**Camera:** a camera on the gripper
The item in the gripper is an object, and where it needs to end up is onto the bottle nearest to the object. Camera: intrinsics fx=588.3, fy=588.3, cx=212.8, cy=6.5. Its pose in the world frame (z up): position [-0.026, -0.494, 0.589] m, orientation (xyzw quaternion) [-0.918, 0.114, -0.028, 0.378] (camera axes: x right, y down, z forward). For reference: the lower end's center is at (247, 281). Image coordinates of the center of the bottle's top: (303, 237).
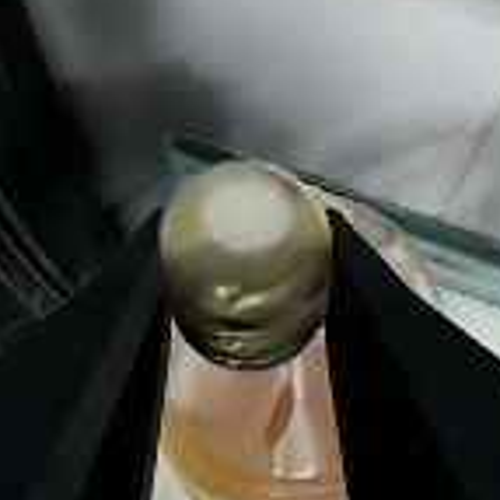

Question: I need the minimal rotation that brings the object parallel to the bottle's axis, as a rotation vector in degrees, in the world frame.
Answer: [1, 0, 0]
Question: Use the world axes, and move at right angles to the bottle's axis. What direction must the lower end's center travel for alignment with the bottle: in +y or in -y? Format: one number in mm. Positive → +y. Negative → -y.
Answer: 7.1
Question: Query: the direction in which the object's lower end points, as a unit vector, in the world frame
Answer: [0.00, -0.01, -1.00]
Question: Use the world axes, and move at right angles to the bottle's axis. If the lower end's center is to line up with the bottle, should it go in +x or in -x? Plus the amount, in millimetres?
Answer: +x, 13.4 mm
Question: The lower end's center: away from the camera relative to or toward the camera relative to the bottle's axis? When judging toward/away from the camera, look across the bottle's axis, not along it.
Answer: toward
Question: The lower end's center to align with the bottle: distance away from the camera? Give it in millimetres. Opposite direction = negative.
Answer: 11.9
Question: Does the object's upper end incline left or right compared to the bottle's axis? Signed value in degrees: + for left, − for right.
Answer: 0.6
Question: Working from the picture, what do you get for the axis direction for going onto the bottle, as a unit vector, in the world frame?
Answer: [0.00, 0.00, -1.00]
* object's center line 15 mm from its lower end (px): (246, 245)
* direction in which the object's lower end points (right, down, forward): [0.04, 0.71, 0.70]
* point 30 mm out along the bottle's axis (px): (316, 158)
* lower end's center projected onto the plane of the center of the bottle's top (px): (246, 291)
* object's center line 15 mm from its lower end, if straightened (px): (247, 247)
